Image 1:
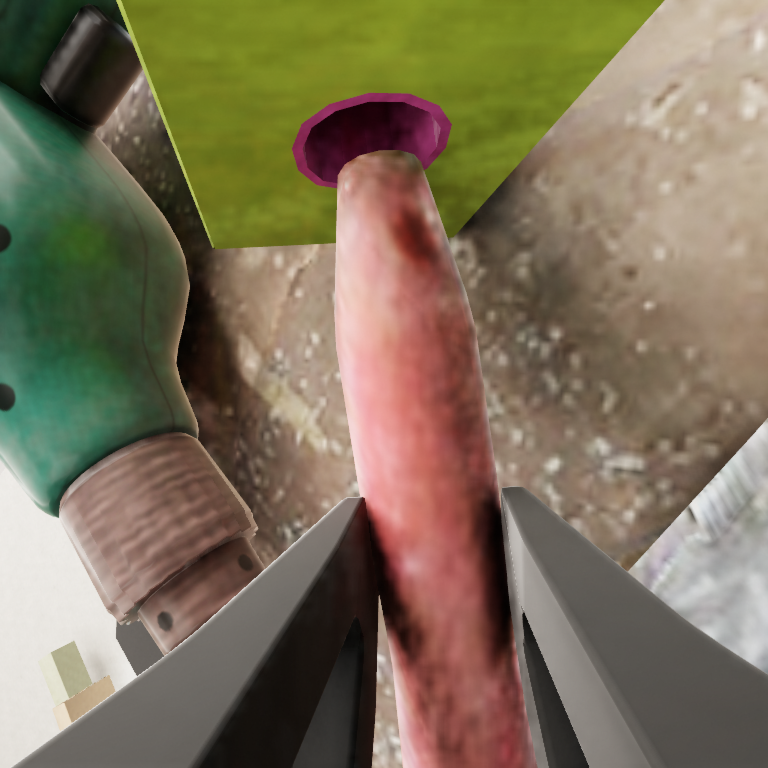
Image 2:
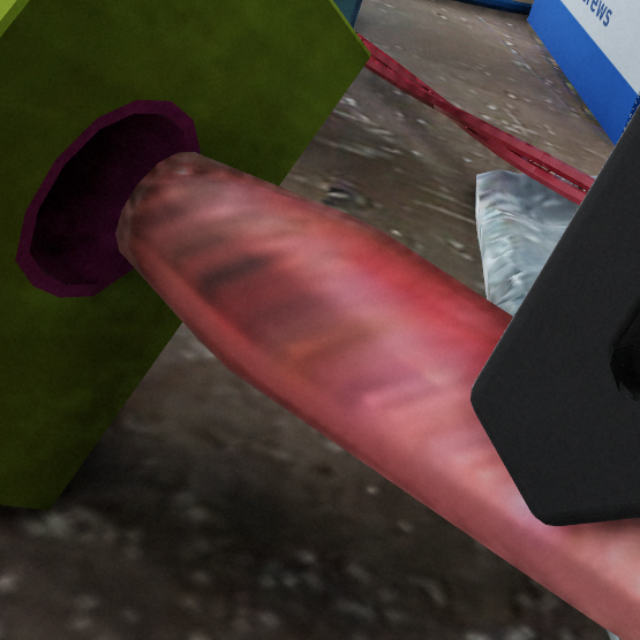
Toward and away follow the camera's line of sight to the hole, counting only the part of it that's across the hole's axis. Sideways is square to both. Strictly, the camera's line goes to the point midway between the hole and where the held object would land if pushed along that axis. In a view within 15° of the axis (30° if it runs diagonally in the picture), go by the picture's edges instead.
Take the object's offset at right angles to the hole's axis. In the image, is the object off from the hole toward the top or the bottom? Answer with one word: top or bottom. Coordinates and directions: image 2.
top

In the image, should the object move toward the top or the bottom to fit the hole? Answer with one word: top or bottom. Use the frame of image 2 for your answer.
bottom
